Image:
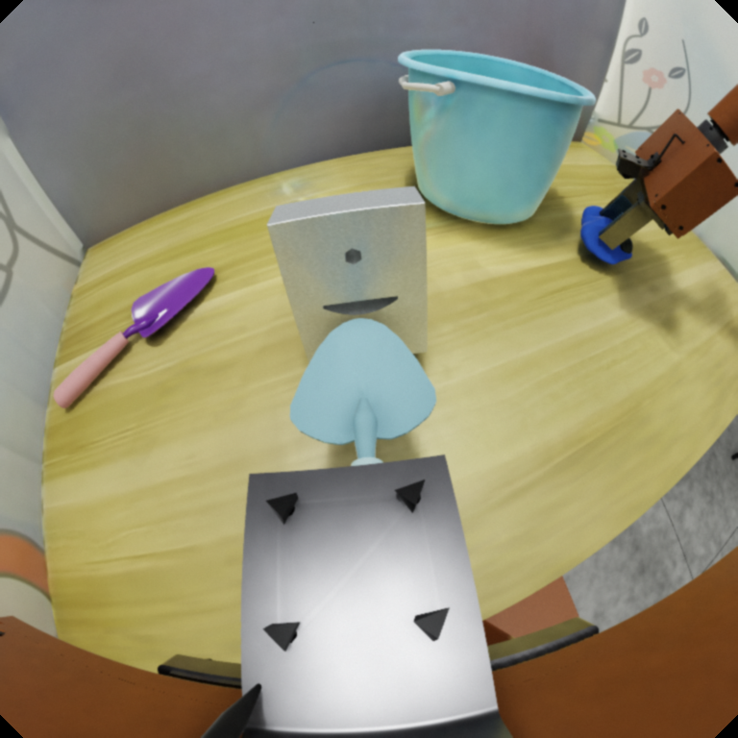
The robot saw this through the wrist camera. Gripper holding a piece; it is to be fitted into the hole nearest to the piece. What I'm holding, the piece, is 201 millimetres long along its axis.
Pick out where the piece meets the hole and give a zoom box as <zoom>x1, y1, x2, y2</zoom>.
<zoom>250, 210, 520, 480</zoom>
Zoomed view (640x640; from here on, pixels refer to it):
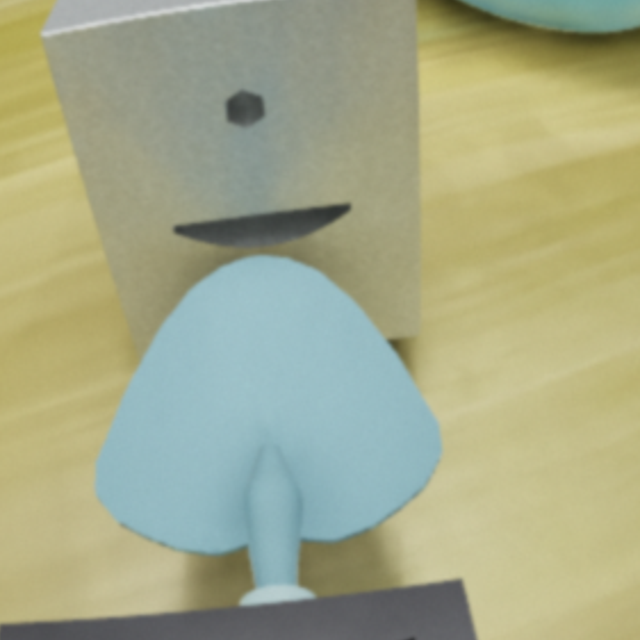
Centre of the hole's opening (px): [263, 230]
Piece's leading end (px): [254, 258]
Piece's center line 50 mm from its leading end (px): [265, 397]
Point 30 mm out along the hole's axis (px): [269, 302]
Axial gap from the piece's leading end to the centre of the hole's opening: 4.3 mm
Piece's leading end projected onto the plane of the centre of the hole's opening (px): [253, 248]
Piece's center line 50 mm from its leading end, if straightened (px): [262, 393]

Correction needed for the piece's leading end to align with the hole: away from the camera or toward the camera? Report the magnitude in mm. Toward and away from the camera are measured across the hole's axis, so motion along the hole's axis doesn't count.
Toward, 5.9 mm

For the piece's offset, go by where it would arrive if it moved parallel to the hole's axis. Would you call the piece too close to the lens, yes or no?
No

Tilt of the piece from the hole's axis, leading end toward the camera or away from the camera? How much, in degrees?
Toward, 2°

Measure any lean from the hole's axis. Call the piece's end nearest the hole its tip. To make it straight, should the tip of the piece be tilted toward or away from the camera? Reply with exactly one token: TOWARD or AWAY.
AWAY
